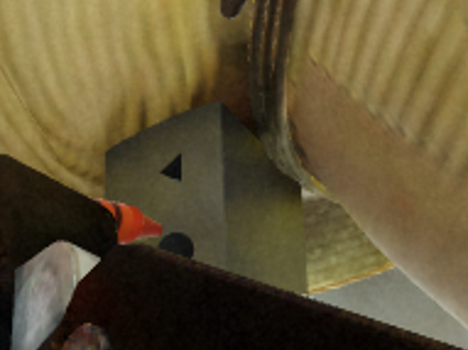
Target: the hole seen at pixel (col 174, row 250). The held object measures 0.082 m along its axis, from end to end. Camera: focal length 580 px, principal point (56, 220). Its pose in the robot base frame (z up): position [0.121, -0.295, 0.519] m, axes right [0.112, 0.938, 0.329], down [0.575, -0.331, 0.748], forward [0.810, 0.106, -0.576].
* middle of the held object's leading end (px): (159, 230)
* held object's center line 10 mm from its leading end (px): (126, 224)
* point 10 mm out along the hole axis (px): (145, 244)
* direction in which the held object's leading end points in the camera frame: [0.74, 0.11, 0.67]
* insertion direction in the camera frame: [0.75, 0.17, 0.64]
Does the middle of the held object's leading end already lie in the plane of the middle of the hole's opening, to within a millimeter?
no
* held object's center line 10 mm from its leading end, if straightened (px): (125, 221)
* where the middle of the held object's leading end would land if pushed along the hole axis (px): (199, 240)
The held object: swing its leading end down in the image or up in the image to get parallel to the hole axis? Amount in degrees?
3.0° down
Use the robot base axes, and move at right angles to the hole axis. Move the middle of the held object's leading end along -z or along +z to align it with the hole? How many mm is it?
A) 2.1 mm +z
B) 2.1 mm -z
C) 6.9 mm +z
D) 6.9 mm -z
B
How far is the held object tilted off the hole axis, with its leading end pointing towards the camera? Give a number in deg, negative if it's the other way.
-1.8
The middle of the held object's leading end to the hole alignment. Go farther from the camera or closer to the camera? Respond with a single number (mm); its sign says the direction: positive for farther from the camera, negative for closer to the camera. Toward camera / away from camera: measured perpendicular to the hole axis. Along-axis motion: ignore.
5.7
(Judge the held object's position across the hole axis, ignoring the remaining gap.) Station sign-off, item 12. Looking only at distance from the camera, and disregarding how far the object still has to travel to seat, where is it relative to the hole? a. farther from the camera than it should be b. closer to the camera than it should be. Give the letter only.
b
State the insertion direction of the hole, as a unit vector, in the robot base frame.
[0.70, 0.71, 0.00]
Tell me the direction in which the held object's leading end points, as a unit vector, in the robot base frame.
[0.69, 0.73, -0.06]
